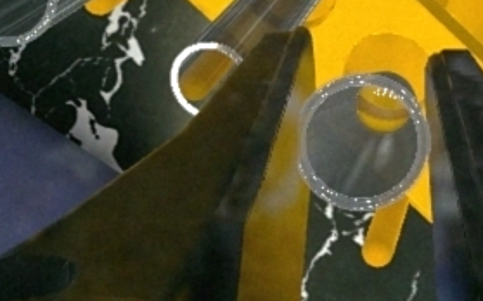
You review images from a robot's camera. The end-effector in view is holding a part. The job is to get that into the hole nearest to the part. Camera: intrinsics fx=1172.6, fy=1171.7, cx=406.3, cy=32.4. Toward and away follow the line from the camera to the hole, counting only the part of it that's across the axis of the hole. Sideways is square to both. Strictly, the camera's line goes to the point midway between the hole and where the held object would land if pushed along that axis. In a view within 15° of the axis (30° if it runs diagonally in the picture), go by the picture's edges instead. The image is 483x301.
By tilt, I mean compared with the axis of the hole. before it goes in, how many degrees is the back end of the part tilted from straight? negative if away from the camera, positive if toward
+20°
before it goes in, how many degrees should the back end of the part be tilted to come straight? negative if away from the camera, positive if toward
-20°
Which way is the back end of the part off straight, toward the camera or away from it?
Toward the camera, by 20°.
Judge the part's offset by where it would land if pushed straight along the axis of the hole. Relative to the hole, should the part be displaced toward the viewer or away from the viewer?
Toward the viewer
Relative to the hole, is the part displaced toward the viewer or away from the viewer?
Away from the viewer
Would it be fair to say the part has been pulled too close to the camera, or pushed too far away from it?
pushed
